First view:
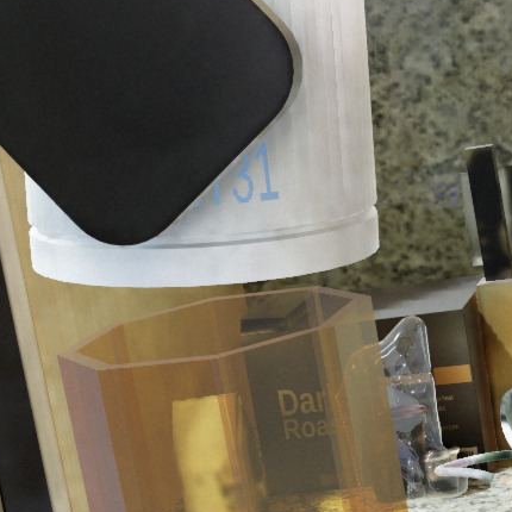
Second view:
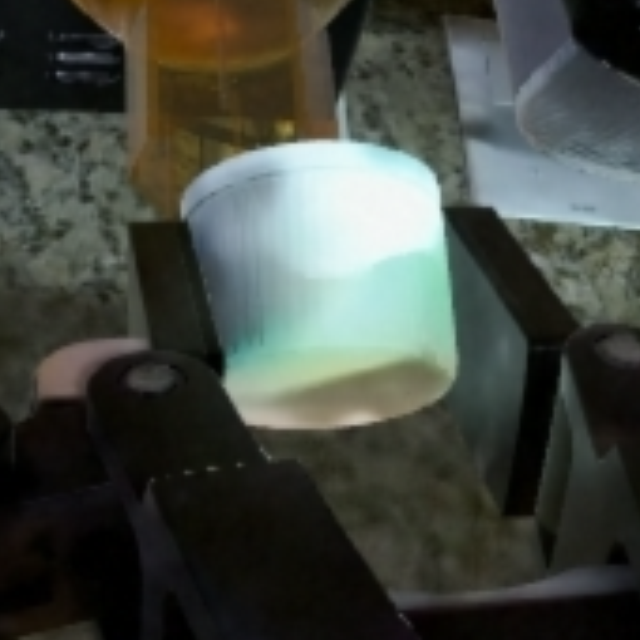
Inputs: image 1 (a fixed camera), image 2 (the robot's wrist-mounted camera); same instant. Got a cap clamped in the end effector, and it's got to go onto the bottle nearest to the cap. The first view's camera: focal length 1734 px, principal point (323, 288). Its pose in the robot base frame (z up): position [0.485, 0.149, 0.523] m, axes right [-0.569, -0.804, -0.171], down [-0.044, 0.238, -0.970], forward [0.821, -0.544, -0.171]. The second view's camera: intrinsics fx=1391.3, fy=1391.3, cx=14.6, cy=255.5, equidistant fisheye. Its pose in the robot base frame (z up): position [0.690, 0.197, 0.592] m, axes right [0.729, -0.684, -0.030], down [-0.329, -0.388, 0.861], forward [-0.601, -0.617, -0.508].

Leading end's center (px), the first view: (206, 254)
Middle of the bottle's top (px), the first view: (214, 324)
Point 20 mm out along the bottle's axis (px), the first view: (169, 90)
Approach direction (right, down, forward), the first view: [0.17, 0.97, 0.17]
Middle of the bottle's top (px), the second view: (234, 173)
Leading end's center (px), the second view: (309, 200)
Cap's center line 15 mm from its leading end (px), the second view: (316, 315)
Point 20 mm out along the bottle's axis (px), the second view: (242, 316)
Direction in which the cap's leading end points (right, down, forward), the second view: [0.03, -0.91, 0.41]
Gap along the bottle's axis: 5 mm
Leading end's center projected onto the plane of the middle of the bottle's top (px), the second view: (306, 168)
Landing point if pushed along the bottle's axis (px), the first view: (215, 305)
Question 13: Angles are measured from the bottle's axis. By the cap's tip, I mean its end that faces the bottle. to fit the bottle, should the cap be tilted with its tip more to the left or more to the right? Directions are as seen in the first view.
right
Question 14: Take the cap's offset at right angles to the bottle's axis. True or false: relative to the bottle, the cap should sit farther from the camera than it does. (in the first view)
False
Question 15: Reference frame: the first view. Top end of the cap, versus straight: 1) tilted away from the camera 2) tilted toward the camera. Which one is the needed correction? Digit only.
1
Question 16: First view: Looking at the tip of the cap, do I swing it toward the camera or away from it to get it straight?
Toward
